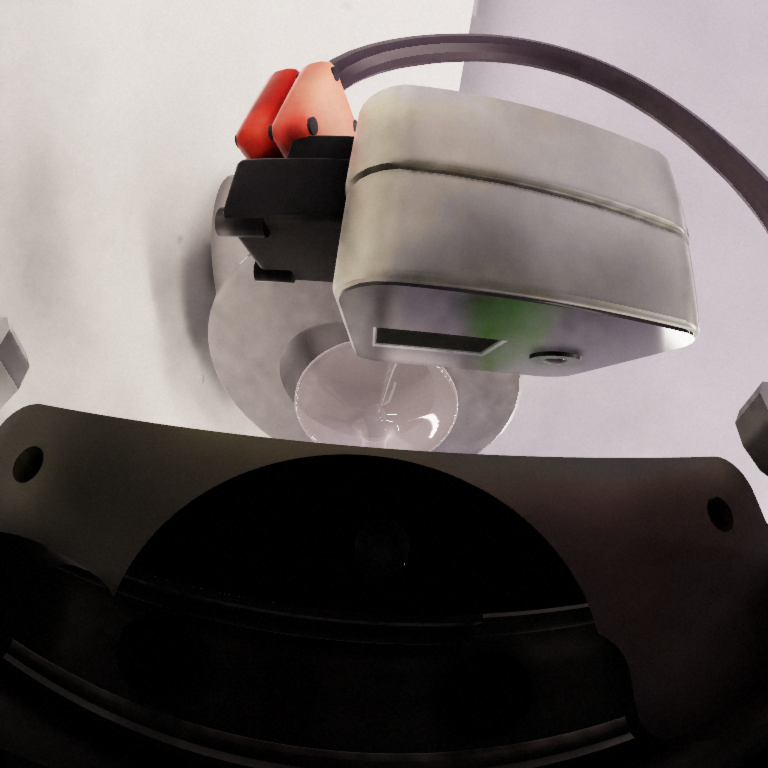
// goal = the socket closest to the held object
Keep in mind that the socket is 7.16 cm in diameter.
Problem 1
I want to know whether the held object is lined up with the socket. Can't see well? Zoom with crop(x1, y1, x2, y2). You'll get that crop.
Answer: crop(200, 210, 610, 620)
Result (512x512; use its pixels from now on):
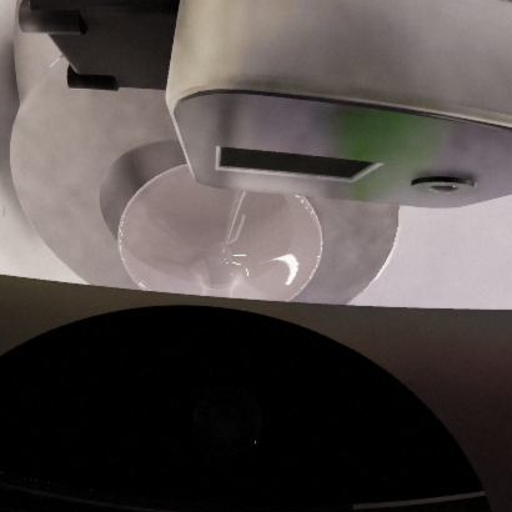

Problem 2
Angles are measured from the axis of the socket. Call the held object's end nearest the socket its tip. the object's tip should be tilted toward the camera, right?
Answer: yes

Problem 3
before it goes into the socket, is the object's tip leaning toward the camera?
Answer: no

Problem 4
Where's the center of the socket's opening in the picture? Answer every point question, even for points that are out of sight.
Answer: (193, 222)

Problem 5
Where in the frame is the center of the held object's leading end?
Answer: (219, 246)

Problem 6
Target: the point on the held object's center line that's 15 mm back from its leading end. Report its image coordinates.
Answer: (218, 276)

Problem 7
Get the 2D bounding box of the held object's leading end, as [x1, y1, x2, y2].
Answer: [119, 158, 321, 313]

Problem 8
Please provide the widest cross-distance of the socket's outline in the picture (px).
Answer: 199 px

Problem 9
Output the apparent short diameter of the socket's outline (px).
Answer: 137 px

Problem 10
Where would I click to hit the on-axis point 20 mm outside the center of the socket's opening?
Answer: (179, 264)

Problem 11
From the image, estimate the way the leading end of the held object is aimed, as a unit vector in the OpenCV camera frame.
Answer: [0.02, -0.60, 0.80]

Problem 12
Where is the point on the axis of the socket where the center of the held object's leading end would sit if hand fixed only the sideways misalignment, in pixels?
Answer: (187, 239)

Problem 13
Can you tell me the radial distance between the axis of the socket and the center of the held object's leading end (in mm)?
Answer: 11 mm
